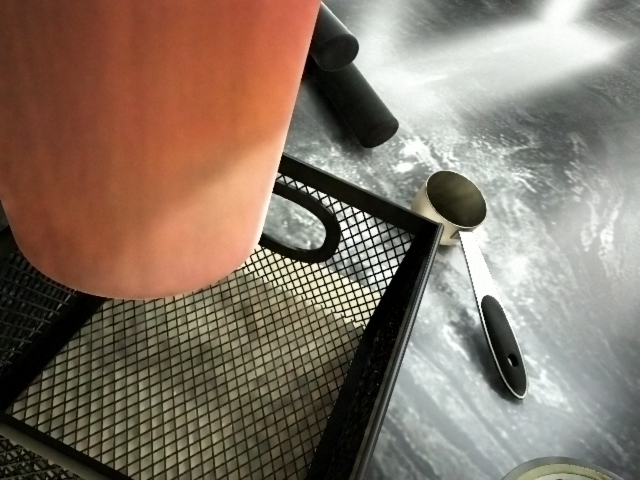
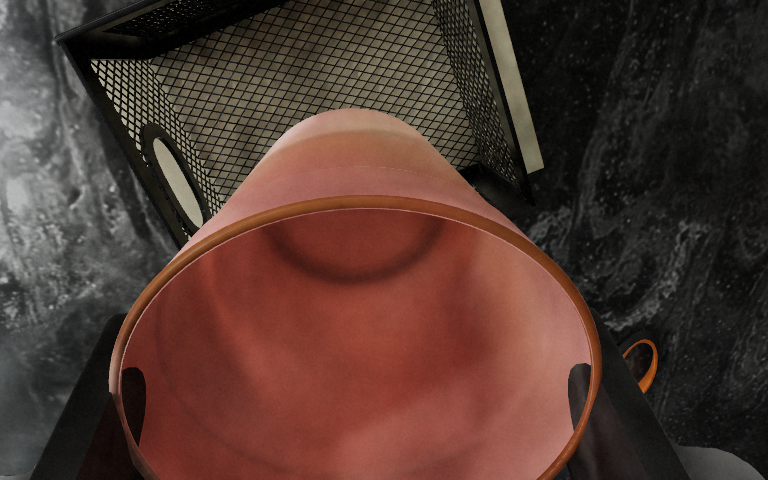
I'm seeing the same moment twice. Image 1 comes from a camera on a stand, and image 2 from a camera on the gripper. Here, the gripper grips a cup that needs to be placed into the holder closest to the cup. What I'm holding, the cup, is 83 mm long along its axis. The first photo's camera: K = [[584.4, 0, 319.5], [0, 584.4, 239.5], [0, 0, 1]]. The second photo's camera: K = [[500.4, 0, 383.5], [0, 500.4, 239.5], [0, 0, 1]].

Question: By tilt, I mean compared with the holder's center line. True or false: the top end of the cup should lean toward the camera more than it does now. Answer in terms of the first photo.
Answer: True
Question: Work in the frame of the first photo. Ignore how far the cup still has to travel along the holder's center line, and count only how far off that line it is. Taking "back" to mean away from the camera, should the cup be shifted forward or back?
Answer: forward
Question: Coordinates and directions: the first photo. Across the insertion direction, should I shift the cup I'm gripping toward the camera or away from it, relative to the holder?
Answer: I should shift it toward the camera.
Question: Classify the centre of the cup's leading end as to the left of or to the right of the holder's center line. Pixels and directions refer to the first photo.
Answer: Left
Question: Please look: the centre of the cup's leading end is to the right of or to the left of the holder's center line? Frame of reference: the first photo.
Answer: Left
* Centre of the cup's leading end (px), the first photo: (144, 223)
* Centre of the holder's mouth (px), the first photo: (224, 270)
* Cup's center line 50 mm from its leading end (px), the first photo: (139, 16)
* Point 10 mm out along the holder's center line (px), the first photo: (230, 243)
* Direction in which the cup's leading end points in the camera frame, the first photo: [-0.16, 0.78, 0.61]
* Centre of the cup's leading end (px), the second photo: (353, 201)
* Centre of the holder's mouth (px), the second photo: (320, 132)
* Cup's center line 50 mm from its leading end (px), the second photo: (357, 297)
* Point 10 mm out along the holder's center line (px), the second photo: (319, 137)
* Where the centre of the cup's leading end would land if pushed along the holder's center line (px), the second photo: (352, 197)
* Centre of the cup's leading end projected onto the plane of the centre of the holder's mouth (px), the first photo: (143, 237)
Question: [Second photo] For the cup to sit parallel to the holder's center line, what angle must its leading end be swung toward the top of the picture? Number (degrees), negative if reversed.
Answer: -9
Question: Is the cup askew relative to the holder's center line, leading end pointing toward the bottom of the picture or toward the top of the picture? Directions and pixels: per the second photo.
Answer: Up
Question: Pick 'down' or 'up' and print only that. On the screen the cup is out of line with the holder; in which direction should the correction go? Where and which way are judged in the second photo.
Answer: up
